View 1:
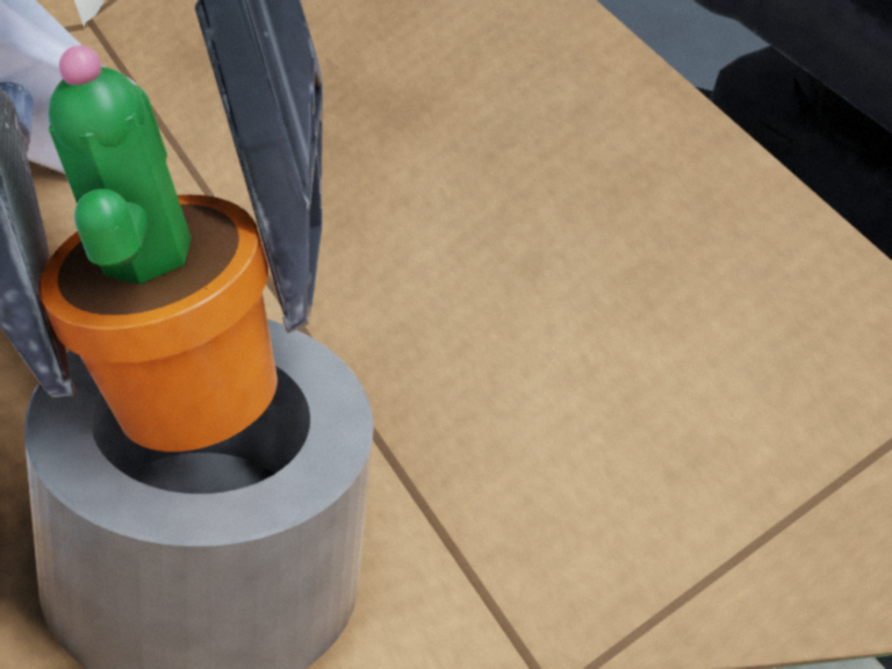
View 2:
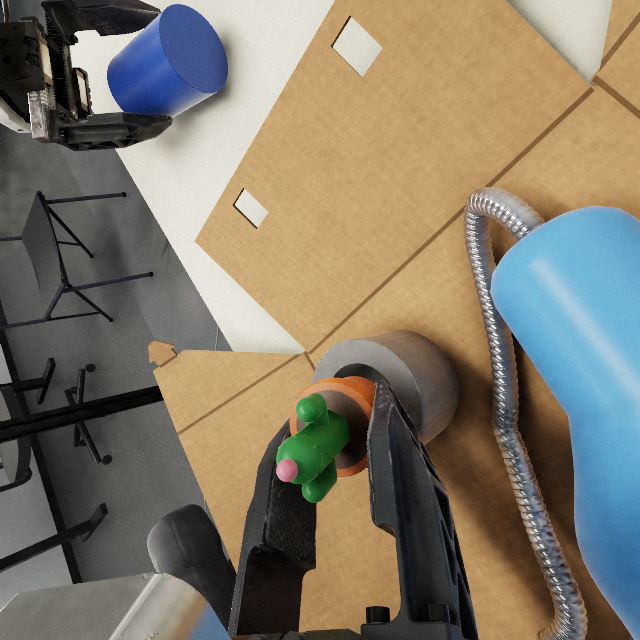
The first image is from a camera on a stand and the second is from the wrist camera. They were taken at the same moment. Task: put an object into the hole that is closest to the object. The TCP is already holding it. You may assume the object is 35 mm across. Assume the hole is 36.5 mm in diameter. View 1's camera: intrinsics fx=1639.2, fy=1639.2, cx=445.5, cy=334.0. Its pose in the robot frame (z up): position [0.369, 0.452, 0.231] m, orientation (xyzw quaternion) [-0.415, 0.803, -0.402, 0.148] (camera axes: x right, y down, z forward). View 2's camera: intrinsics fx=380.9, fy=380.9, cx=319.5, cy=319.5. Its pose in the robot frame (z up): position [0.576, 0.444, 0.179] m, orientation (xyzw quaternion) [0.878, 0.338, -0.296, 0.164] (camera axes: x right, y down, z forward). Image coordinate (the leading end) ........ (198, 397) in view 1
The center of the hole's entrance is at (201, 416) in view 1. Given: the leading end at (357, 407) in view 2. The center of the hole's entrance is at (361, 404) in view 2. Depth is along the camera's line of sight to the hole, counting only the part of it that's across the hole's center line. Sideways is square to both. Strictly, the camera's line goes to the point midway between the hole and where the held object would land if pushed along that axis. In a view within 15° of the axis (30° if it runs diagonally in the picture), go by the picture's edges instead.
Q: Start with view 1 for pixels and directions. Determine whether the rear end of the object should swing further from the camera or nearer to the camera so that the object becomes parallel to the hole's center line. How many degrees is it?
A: 3° nearer
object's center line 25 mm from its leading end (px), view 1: (155, 277)
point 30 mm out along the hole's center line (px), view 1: (201, 275)
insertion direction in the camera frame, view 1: [-0.10, 0.77, 0.63]
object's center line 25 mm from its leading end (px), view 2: (336, 426)
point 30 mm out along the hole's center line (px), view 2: (317, 424)
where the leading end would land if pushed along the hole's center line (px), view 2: (362, 404)
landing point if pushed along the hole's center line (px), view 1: (198, 415)
